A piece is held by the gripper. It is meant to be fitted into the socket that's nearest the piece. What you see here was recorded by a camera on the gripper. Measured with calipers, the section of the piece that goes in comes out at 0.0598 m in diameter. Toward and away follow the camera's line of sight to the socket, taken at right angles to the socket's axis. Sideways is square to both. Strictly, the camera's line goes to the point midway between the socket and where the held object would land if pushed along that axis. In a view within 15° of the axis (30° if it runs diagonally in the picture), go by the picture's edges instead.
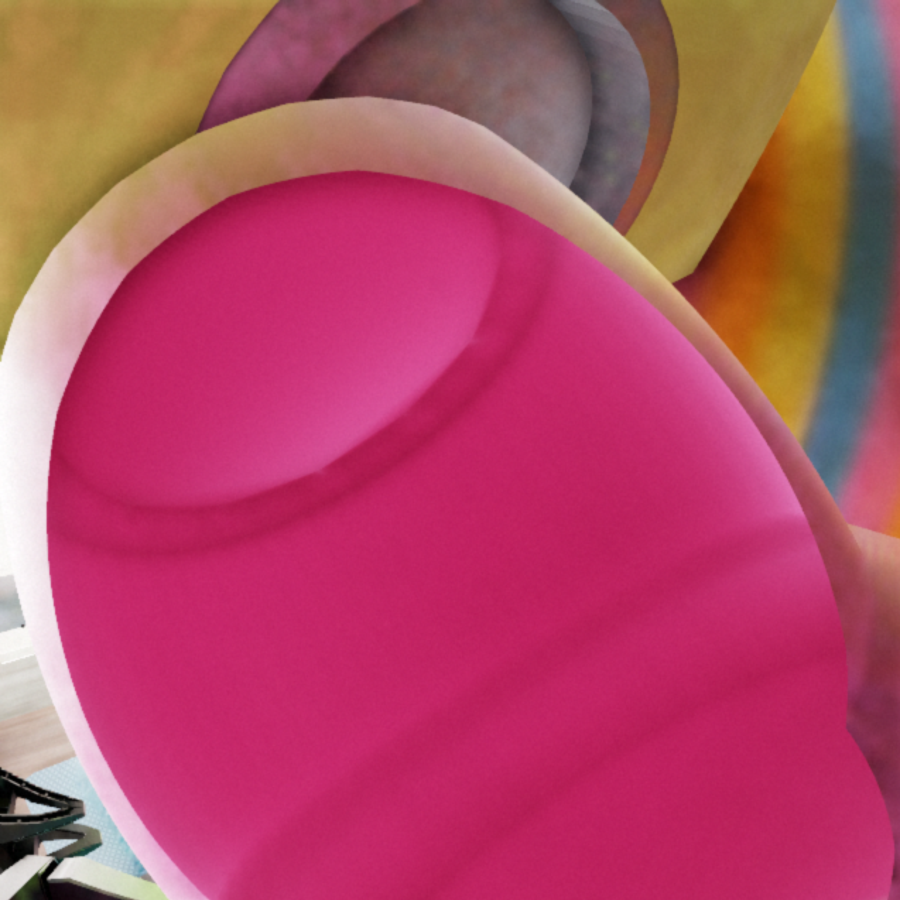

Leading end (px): (298, 374)
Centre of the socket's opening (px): (496, 217)
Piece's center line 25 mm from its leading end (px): (425, 586)
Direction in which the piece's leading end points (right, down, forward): [-0.55, -0.79, 0.26]
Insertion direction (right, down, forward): [-0.58, -0.75, 0.31]
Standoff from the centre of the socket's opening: 5.5 mm
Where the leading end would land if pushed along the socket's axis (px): (279, 342)

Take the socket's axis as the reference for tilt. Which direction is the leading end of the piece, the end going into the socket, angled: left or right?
right

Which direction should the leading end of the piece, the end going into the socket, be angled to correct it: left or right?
left

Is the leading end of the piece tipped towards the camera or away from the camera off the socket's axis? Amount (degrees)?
2 degrees towards

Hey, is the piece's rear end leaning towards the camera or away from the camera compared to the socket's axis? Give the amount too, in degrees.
2 degrees away
